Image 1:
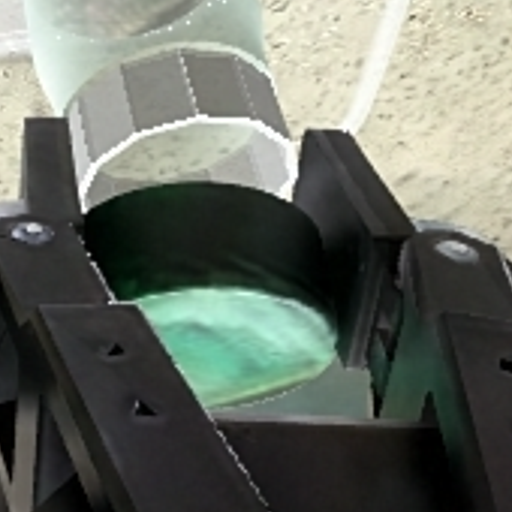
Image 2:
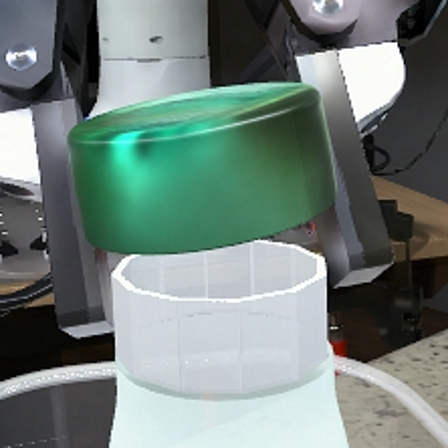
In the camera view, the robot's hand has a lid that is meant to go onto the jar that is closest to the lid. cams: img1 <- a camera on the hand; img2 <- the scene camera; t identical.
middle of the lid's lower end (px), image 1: x=186, y=256
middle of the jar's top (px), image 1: x=186, y=188
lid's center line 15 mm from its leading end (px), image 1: x=194, y=342
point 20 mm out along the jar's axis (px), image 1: x=215, y=296
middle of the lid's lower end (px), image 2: x=210, y=211
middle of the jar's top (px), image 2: x=219, y=266
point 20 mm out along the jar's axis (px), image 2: x=215, y=149
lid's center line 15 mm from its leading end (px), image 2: x=194, y=121
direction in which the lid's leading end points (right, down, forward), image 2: [0.17, 0.97, 0.16]
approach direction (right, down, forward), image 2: [0.04, 0.99, 0.13]
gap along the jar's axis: 10.4 mm
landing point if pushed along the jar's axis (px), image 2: x=212, y=273
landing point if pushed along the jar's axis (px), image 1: x=172, y=202
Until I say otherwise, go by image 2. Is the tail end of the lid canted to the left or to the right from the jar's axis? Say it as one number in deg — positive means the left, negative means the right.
+8
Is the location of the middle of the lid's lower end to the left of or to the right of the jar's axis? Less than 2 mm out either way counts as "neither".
neither
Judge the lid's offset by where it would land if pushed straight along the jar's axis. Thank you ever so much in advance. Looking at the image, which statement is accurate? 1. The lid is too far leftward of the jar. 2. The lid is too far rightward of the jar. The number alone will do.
1
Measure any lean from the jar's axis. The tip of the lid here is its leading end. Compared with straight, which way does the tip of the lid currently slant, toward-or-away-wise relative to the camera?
Away from the camera
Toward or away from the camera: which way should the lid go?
Away from the camera
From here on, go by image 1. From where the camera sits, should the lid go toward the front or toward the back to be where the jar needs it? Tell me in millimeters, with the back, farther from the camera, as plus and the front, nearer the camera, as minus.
-3.1 mm
